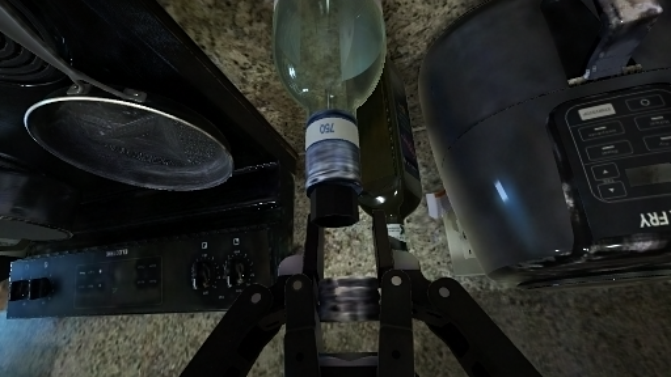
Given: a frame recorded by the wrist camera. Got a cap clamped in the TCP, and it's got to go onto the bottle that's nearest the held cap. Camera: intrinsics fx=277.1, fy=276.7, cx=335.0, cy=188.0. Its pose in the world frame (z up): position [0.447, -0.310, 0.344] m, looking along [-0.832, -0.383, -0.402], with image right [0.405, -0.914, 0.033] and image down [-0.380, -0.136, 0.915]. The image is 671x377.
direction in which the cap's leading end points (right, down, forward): [-0.02, -0.89, 0.45]

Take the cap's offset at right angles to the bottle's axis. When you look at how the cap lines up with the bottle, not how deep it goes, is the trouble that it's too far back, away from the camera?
Yes
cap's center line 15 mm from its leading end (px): (349, 314)

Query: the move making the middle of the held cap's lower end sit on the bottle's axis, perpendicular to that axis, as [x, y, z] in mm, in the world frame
[7.1, 9.3, 0.0]

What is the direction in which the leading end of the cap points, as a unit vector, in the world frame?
[-0.04, -0.04, -1.00]

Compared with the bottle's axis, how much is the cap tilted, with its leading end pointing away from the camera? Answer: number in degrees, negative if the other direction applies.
3.2

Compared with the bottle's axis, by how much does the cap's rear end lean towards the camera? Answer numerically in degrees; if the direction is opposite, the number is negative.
3.2

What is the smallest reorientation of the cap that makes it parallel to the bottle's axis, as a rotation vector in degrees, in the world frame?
[2, -2, 0]
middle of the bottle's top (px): (334, 221)
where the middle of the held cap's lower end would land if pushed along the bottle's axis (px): (345, 226)
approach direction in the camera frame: [-0.03, -0.92, 0.40]
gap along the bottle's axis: 27 mm
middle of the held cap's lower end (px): (348, 280)
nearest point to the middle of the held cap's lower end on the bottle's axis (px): (336, 278)
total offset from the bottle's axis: 12 mm
